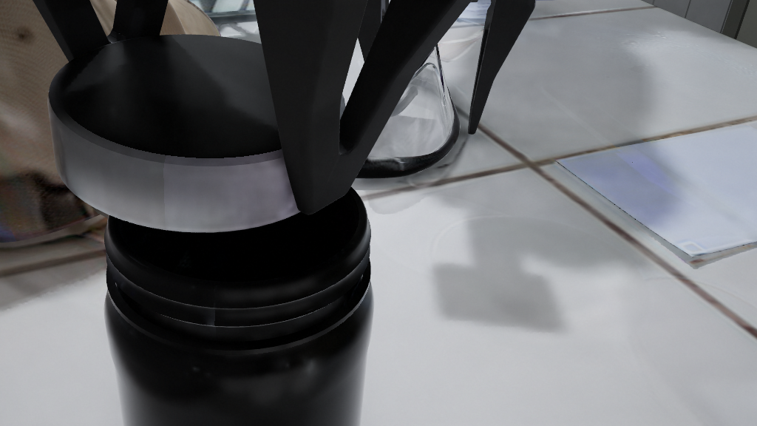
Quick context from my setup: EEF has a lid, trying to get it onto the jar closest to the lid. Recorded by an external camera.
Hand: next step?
Tilt the lid's top 3 degrees to the left and 3 degrees away from the viewer, pivoting on its leading end. Shift the lid 8.2 mm to the right and 15.9 mm toward the viewer. Then guide it straight on.
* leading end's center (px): (203,151)
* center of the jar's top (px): (241,209)
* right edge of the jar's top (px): (366,205)
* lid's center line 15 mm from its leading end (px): (203,94)
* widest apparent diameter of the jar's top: 260 px
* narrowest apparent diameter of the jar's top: 137 px
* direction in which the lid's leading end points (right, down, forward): [-0.14, 0.81, 0.57]
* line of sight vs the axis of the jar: 58 degrees
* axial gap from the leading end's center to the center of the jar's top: 6.6 mm
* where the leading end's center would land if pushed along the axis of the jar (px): (204,175)
